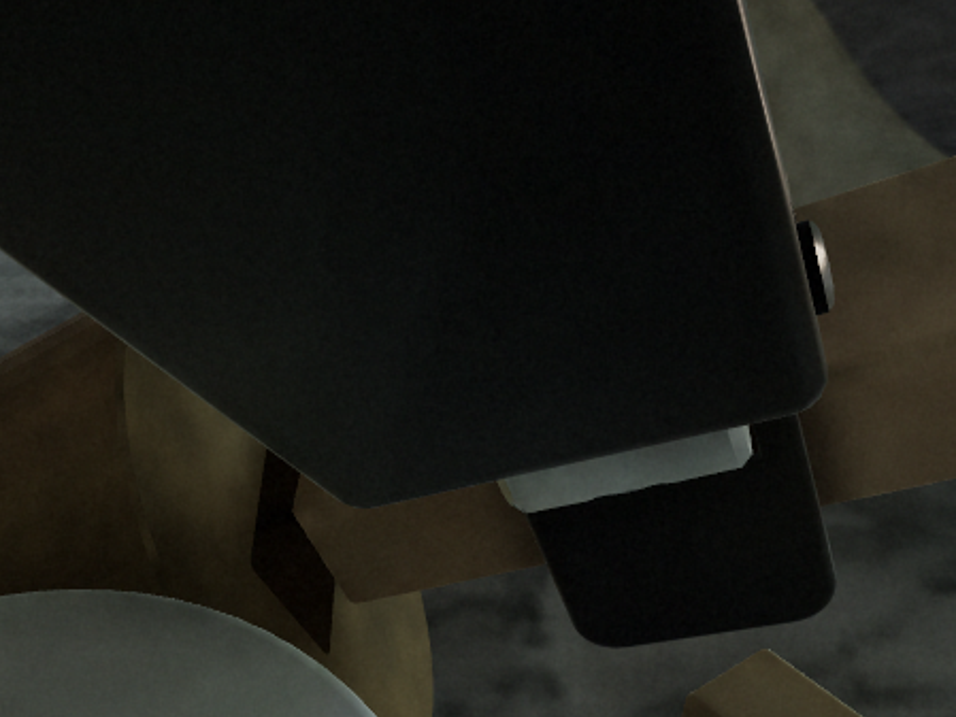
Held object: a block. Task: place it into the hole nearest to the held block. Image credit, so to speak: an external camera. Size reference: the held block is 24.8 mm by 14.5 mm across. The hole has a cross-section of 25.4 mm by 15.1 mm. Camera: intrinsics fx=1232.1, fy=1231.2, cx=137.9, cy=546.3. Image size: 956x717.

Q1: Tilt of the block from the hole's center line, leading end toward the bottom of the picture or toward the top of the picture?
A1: up
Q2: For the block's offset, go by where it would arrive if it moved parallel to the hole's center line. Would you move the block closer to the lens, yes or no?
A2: Yes
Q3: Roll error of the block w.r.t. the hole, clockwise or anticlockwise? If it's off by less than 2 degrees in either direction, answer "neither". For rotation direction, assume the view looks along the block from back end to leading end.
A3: neither
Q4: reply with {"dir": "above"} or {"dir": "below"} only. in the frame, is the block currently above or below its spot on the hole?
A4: {"dir": "above"}
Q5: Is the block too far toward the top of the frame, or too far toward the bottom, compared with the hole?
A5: Too far toward the top
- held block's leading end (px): (335, 479)
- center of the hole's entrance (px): (299, 527)
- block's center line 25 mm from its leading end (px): (573, 415)
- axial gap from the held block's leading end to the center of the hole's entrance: 5 mm
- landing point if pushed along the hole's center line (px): (293, 496)
